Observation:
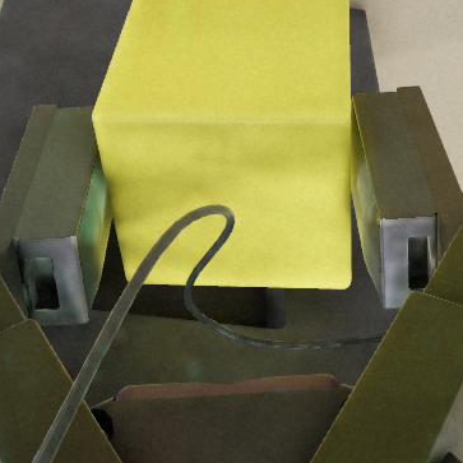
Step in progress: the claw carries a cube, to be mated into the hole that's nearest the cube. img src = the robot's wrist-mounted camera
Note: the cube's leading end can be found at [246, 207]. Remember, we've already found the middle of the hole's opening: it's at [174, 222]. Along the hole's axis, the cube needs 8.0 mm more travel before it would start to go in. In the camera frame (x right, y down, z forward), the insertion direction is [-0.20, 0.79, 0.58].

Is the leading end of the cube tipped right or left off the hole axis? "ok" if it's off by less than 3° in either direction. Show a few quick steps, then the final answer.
Leading end at [246, 207]
30 mm back along its center line: [237, 111]
If it were straight, that would be at [272, 117]
The difference has a component of 35.6 px left
At about 4.53 px/mm, that's 35.6 / 4.53 = 7.9 mm
Its rear end leans asin(7.9 / 30) = 15° that way, so its leading end points right
Answer: Right
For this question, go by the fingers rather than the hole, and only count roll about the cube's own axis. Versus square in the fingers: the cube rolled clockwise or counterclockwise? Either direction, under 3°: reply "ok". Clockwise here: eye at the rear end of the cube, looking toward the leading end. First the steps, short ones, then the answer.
Across its leading end, its midline runs from [146, 206] to [349, 208]
Square in the fingers, that would run from [144, 214] to [349, 200]
So it's rolled about 6° clockwise
Answer: Clockwise
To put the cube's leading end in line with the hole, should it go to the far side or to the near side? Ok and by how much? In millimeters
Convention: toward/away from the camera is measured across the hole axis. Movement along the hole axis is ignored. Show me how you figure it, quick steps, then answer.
Leading end at [246, 207], hole at [174, 222]
Gap along the axis ≈ 8.0 mm
Pushed straight in, it lands at [240, 229]
Its miss has a component of 9.4 px to the far side
Scale that way ≈ 3.24 px/mm
Offset = 9.4 / 3.24 = 2.9 mm
Answer: Near side, 2.9 mm
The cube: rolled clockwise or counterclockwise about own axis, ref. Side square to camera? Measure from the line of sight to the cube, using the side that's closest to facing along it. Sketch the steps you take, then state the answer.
Across its leading end, its midline runs from [146, 206] to [349, 208]
Square to the camera, that would run from [144, 218] to [348, 196]
So it's rolled about 9° clockwise
Answer: Clockwise
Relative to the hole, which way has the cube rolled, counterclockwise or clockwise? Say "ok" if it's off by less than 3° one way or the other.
Clockwise
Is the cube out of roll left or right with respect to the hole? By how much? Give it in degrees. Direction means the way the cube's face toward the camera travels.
Left, 5°
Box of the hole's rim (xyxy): [43, 130, 286, 330]
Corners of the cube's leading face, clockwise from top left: [162, 138], [349, 138], [351, 292], [126, 288]
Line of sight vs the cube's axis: 44°
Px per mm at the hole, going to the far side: 3.3
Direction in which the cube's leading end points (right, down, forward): [0.06, 0.83, 0.55]
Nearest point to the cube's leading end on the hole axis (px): [179, 200]
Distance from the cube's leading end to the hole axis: 16.3 mm
